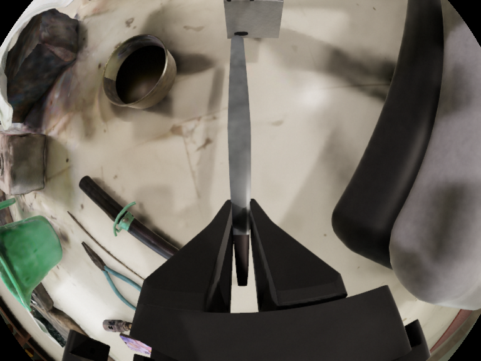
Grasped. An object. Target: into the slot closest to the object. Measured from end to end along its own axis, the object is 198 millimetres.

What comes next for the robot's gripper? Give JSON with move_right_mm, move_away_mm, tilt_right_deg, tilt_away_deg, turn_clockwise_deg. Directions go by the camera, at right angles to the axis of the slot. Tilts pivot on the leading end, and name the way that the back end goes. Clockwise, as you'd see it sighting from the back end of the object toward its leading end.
{"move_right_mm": 3.8, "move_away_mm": -2.7, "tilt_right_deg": 0, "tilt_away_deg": -2, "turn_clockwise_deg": 0}
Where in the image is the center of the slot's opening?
(241, 33)
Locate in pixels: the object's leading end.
(237, 36)
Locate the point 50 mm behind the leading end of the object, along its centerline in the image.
(238, 72)
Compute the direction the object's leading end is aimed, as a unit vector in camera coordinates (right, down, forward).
[-0.02, -0.98, 0.19]
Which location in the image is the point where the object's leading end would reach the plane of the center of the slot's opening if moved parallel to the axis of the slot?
(237, 36)
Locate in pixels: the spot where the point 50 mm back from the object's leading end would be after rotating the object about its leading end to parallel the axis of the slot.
(238, 70)
